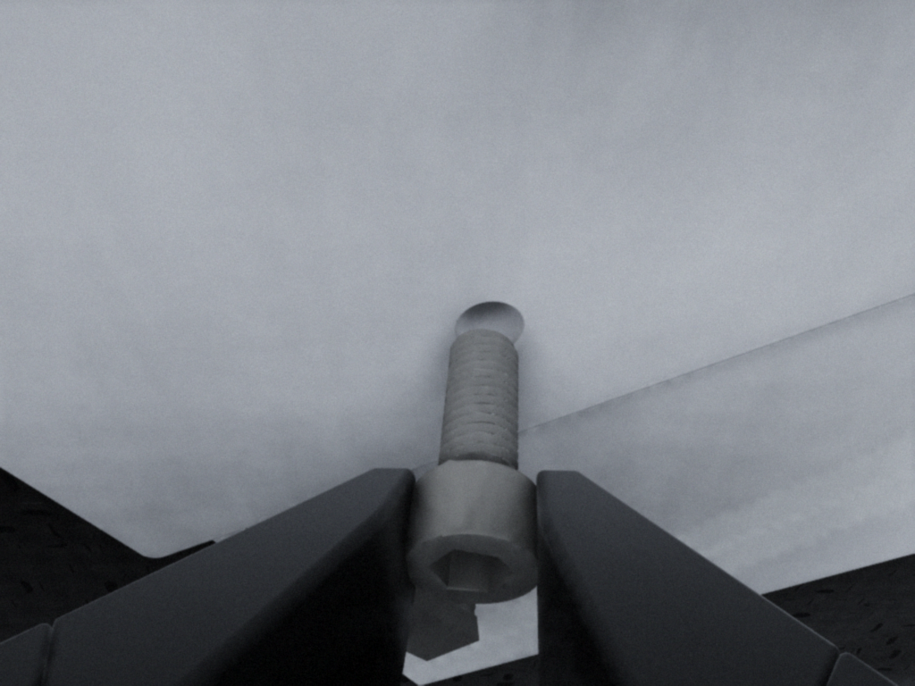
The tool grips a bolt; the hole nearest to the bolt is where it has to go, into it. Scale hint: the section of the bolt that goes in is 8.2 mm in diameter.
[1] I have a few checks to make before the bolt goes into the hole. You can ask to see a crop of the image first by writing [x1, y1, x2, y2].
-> [210, 206, 690, 686]
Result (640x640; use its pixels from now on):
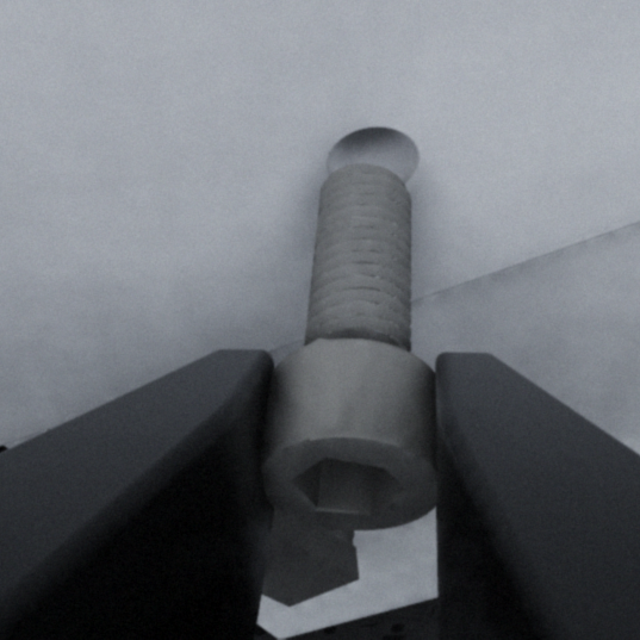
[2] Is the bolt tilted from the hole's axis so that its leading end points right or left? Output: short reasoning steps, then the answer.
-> Leading end at [365, 197]
20 mm back along its center line: [355, 386]
If it were straight, that would be at [395, 385]
The difference has a component of 39.3 px left
At about 13.51 px/mm, that's 39.3 / 13.51 = 2.9 mm
Its tail end leans asin(2.9 / 20) = 8° that way, so its leading end points right
So: right
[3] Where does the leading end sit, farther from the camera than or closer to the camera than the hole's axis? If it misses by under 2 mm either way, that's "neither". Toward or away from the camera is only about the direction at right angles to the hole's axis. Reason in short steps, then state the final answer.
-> Leading end at [365, 197], hole at [373, 163]
Gap along the axis ≈ 8.1 mm
Pushed straight in, it lands at [356, 138]
Its miss has a component of 28.1 px closer to the camera
Scale that way ≈ 7.64 px/mm
Offset = 28.1 / 7.64 = 3.7 mm
So: closer
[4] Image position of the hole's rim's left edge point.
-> [327, 171]
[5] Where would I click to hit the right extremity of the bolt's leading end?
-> [412, 194]
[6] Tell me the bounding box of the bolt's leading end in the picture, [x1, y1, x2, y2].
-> [320, 163, 411, 228]
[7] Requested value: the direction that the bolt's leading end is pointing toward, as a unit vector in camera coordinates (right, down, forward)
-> [0.07, -0.69, 0.72]
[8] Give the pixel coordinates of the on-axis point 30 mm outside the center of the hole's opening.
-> [418, 431]
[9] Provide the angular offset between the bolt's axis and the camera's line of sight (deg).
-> 44 degrees
